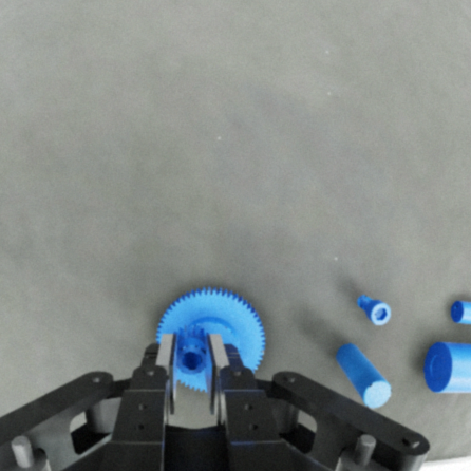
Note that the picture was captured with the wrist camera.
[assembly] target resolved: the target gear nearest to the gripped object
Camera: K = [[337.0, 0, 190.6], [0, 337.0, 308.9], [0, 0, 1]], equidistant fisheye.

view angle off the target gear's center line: 24°

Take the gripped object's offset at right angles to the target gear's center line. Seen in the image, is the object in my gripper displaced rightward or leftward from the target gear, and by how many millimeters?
Leftward, 10 mm

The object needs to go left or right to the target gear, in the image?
Right
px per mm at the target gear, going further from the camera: 1.7
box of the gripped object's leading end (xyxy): [169, 324, 211, 362]
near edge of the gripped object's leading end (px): [194, 324]
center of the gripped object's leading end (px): [190, 343]
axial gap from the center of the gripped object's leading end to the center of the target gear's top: 3 mm

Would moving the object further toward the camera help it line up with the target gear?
No
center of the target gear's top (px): [209, 351]
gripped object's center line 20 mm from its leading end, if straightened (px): [186, 360]
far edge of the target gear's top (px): [203, 378]
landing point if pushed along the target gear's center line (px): [191, 342]
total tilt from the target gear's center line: 7°
